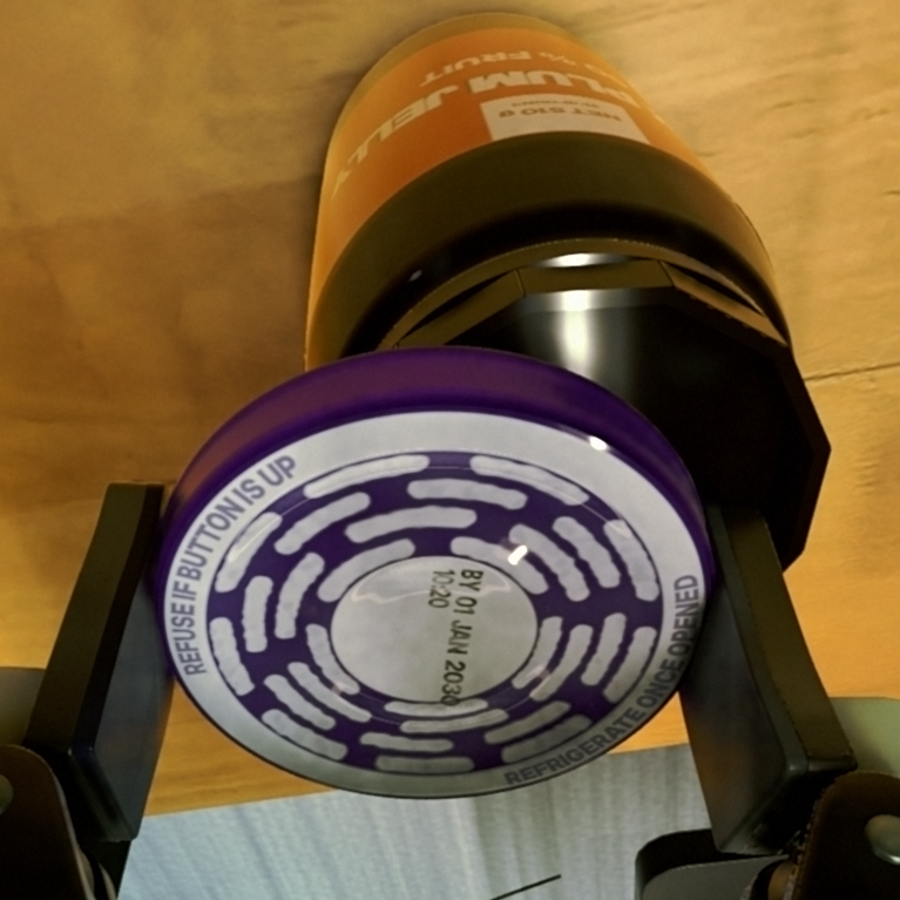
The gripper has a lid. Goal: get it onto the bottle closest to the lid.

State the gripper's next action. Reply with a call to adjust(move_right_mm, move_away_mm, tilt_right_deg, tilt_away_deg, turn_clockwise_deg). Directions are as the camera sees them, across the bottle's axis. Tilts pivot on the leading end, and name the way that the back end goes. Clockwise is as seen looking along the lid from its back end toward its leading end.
adjust(19.5, -3.6, 1, -2, 0)
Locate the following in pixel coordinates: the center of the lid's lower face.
[431, 586]
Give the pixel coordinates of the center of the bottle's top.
[580, 517]
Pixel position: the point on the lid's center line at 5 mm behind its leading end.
[433, 614]
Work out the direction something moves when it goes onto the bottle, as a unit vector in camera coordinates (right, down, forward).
[-0.03, -0.63, 0.78]
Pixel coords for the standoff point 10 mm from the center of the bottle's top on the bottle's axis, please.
[595, 568]
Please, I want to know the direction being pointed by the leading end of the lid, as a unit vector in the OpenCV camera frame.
[-0.01, -0.66, 0.75]
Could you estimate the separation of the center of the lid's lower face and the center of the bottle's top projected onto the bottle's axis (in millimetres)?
3.6
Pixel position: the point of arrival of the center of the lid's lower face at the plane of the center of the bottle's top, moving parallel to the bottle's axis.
[430, 567]
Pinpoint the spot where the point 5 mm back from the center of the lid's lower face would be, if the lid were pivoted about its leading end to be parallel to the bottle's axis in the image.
[433, 612]
